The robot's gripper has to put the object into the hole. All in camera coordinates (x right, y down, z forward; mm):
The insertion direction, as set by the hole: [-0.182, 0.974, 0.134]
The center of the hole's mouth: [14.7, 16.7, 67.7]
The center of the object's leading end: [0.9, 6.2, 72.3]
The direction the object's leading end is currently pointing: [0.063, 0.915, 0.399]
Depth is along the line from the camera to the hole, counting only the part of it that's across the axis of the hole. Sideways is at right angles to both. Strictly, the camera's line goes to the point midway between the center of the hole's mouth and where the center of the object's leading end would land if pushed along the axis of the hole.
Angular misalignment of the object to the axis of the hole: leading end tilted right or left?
Right
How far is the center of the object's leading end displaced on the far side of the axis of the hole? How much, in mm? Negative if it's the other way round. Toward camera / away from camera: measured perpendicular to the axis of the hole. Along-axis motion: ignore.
3.3
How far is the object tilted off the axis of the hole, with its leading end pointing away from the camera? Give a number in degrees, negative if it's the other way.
18
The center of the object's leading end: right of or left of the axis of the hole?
Left
